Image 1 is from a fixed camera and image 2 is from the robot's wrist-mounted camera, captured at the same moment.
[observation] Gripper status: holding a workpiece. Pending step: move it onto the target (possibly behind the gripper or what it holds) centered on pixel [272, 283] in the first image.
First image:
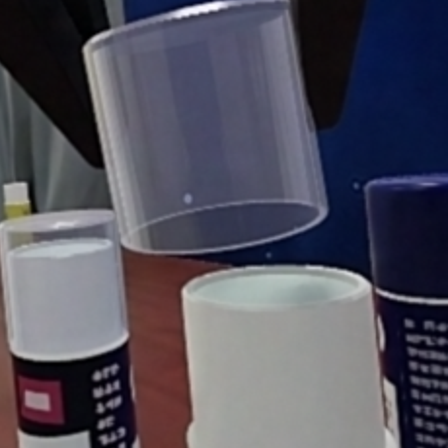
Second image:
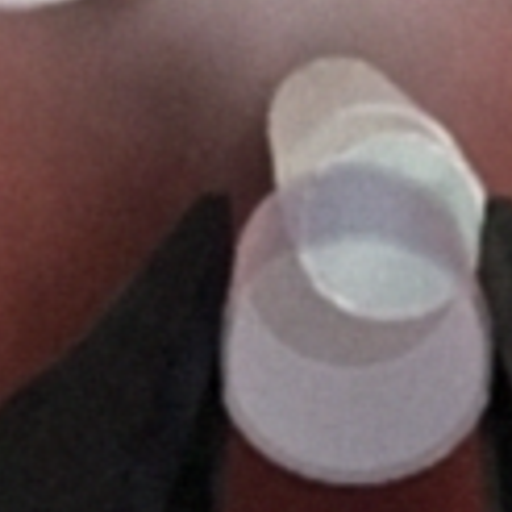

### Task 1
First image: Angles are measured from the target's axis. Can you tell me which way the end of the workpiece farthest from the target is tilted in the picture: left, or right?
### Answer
Left
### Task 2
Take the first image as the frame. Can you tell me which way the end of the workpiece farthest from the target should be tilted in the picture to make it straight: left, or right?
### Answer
Right
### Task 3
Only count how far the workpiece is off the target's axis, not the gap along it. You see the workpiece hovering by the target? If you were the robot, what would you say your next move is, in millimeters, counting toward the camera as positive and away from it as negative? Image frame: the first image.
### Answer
-3 mm
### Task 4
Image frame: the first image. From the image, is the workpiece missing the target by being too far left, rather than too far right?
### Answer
Yes
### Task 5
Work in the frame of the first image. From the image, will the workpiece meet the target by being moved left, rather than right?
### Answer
No
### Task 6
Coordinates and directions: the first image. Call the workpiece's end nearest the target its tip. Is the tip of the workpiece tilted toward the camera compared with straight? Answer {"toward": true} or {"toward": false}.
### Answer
{"toward": false}
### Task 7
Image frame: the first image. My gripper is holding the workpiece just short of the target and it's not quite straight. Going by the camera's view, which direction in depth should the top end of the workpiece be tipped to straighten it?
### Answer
Away from the camera
